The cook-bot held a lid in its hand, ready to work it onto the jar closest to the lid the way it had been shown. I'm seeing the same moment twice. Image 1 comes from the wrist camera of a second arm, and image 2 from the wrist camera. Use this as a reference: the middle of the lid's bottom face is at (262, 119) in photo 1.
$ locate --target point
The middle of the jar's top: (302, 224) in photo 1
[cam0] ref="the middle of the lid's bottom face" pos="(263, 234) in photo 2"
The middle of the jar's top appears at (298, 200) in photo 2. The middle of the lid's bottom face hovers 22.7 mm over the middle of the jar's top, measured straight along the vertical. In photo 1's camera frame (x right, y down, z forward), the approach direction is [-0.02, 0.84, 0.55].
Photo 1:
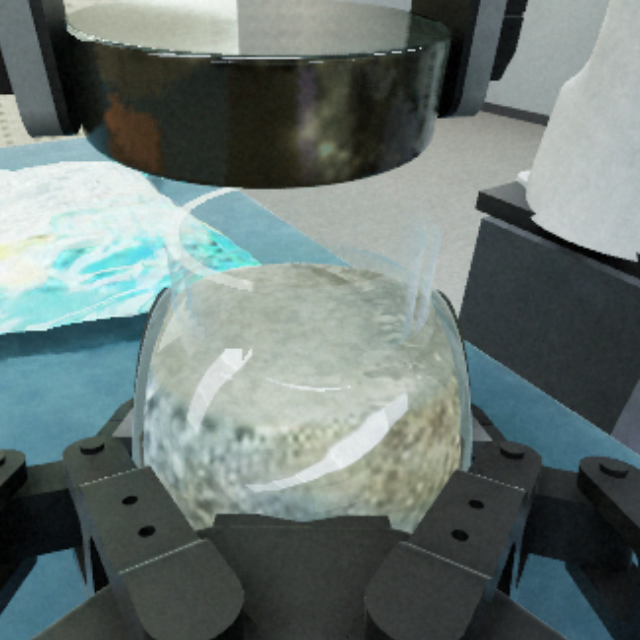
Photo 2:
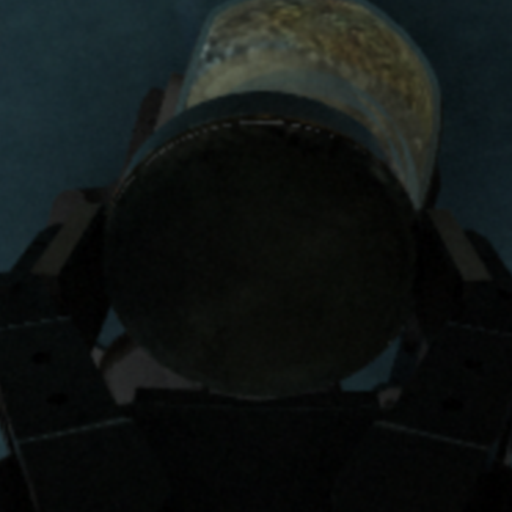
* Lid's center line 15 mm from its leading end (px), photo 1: (261, 32)
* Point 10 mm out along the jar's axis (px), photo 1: (303, 180)
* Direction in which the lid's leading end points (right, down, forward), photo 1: [-0.03, 0.79, 0.61]
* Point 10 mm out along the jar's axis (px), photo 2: (300, 215)
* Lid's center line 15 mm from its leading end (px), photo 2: (262, 268)
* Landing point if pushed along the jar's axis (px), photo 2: (264, 198)
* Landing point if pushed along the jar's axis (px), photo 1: (265, 226)
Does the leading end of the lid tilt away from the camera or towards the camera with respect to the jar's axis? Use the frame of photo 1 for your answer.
Away
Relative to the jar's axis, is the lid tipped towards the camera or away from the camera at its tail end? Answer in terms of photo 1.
Towards
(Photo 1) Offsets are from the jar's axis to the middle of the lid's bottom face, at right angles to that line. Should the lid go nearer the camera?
No
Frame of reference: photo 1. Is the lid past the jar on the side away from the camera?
No
